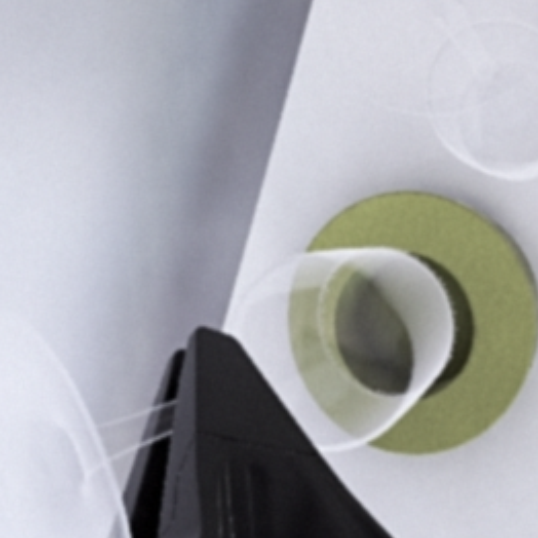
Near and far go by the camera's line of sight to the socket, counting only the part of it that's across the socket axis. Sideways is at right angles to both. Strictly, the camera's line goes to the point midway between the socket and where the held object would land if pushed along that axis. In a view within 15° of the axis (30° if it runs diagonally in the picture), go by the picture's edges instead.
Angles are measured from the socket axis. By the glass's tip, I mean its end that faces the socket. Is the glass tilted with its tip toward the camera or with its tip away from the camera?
It's tilted 5.3° with its tip toward the camera.

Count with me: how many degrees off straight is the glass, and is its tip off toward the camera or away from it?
5.3 degrees, toward the camera.

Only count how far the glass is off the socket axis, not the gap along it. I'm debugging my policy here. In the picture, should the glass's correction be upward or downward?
Downward

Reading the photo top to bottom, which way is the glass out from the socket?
Toward the top

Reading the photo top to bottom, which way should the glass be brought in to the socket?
Toward the bottom

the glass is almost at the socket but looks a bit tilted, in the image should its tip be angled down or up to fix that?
its tip should be angled down.

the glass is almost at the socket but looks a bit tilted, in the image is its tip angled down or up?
its tip is angled up.

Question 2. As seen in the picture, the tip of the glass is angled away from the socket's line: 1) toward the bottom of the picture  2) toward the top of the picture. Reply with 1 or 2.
2

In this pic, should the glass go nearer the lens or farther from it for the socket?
Farther

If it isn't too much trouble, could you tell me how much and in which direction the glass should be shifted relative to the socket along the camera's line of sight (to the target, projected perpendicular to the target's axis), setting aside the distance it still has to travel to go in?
7.2 mm away from the camera

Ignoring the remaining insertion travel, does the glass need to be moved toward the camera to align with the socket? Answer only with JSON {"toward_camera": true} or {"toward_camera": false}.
{"toward_camera": false}
